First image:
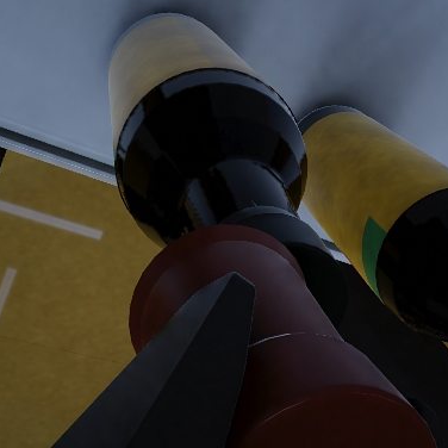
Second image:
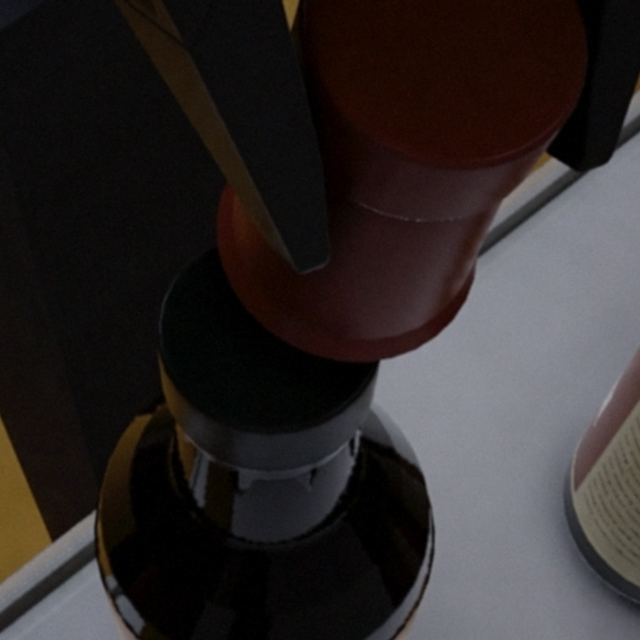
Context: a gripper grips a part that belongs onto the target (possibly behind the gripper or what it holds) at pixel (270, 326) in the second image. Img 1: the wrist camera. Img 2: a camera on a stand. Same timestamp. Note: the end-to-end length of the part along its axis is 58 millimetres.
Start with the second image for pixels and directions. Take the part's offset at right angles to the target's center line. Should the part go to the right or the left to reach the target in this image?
The left
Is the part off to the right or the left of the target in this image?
The right
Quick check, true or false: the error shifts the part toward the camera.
False
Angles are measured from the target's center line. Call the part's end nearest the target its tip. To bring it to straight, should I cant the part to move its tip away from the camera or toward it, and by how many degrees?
Tip toward the camera, 5.7°
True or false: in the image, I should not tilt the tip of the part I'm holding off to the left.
True
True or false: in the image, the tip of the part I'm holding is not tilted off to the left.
False
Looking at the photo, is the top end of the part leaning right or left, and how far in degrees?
Right, 7.8°
